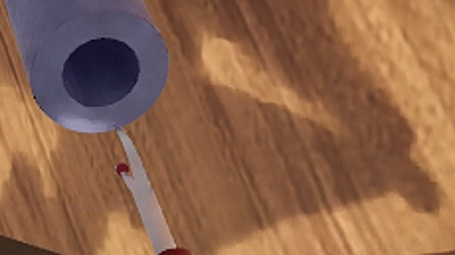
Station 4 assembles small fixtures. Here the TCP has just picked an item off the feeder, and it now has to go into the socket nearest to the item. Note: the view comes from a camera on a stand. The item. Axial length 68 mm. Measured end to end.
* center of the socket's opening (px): (100, 73)
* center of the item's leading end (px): (116, 121)
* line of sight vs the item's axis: 39°
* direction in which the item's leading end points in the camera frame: [-0.21, -0.56, 0.80]
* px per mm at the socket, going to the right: 6.8
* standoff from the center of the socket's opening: 14.4 mm
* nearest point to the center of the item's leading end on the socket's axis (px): (122, 125)
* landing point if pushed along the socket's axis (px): (95, 70)
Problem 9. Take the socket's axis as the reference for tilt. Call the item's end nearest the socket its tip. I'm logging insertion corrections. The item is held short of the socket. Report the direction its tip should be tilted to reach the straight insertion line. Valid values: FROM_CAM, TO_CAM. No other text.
FROM_CAM
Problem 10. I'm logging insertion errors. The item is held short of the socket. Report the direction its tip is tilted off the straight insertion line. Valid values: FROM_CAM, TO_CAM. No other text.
TO_CAM
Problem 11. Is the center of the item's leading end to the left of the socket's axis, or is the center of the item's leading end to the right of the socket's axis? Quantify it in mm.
0.6 mm left
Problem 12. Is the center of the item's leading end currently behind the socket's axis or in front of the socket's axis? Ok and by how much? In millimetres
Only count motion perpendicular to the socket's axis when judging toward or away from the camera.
0.9 mm in front
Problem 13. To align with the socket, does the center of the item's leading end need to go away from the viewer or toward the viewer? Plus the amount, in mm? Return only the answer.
0.9 mm away
